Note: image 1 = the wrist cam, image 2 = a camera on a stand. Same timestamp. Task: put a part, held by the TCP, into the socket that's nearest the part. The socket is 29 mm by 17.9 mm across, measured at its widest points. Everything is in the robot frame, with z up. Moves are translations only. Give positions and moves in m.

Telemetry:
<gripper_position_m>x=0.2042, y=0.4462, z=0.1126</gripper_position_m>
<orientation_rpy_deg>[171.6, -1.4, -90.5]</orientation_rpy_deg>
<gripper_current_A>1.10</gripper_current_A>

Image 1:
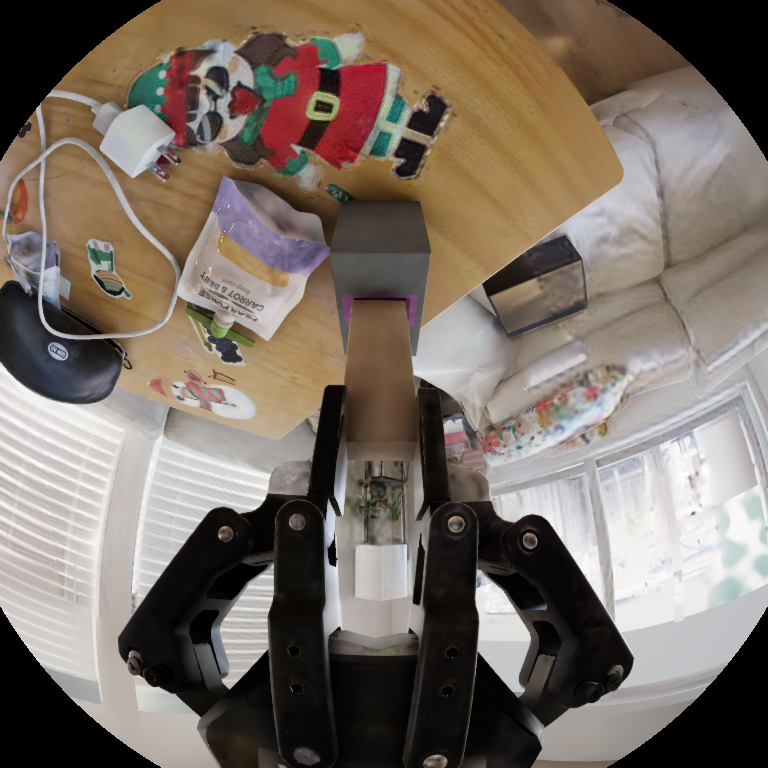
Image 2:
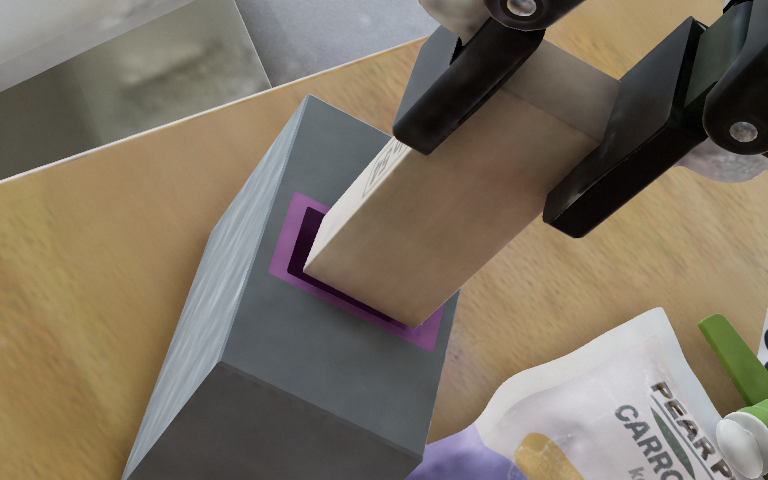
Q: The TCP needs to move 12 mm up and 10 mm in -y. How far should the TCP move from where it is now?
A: x=0.0000, y=-0.0100, z=0.0120
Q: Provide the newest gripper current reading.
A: 1.10 A
